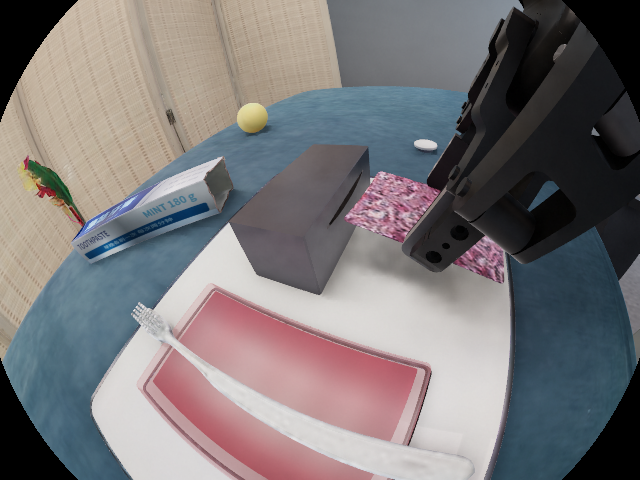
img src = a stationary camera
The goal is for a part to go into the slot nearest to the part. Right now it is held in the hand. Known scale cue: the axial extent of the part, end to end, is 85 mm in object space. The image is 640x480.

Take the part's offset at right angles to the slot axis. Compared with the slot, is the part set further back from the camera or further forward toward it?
Further forward
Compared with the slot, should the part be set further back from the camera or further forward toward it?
Further back
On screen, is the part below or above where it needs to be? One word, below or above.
above
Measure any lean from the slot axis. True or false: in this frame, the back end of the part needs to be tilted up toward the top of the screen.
True
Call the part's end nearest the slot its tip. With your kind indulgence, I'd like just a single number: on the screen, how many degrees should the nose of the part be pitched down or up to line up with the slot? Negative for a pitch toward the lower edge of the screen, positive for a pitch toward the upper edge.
-9.6°
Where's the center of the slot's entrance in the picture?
(348, 196)
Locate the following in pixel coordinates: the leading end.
(363, 193)
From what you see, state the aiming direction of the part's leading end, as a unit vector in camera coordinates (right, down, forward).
[-0.86, -0.34, 0.37]
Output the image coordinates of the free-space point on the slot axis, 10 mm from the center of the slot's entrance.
(364, 198)
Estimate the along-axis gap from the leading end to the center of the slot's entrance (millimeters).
9.9
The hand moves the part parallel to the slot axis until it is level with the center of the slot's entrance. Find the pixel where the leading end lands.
(346, 191)
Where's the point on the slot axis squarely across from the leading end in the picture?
(364, 198)
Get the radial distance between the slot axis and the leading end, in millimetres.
5.0
